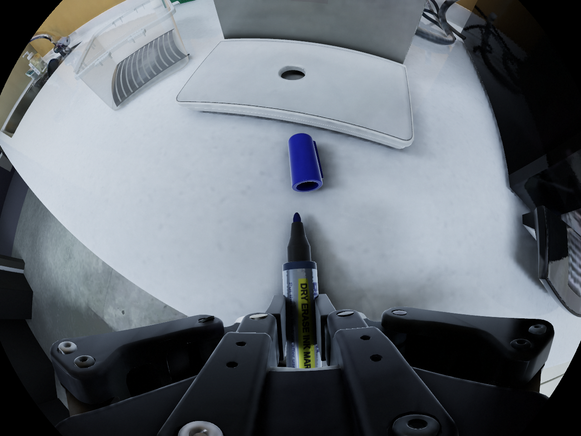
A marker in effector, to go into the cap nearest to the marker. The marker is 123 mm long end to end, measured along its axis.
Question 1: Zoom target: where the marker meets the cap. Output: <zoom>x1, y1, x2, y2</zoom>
<zoom>240, 170, 350, 280</zoom>
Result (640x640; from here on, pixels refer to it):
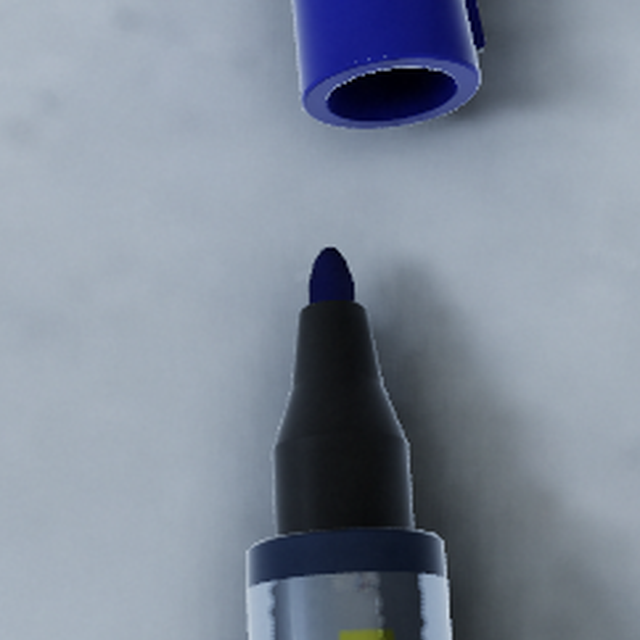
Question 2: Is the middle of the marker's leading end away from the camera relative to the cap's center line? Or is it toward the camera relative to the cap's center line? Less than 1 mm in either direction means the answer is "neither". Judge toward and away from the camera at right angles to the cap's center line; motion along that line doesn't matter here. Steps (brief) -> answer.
Leading end at [329, 247], cap at [391, 95]
Gap along the axis ≈ 14.6 mm
Pushed straight in, it lands at [312, 115]
Its miss has a component of 8.6 px away from the camera
Scale that way ≈ 3.68 px/mm
Offset = 8.6 / 3.68 = 2.3 mm
Answer: Away
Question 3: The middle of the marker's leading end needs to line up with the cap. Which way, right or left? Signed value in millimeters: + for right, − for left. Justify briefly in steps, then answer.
Leading end at [329, 247], cap at [391, 95]
Gap along the axis ≈ 14.6 mm
Pushed straight in, it lands at [312, 115]
Its miss has a component of 81.6 px left
Scale that way ≈ 9.68 px/mm
Offset = 81.6 / 9.68 = 8.4 mm
Answer: 8.4
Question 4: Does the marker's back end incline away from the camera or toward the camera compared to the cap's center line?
Toward
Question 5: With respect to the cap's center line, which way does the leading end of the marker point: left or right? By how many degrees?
Right, 3°
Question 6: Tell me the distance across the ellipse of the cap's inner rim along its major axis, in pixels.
133 px
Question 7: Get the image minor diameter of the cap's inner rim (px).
51 px
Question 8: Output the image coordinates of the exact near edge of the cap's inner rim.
[390, 68]
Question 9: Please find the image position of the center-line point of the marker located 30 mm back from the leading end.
[344, 542]
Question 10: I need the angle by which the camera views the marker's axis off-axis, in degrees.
67°
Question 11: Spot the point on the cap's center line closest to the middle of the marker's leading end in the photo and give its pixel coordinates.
[411, 229]
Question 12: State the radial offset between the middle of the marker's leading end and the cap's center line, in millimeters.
8.7 mm
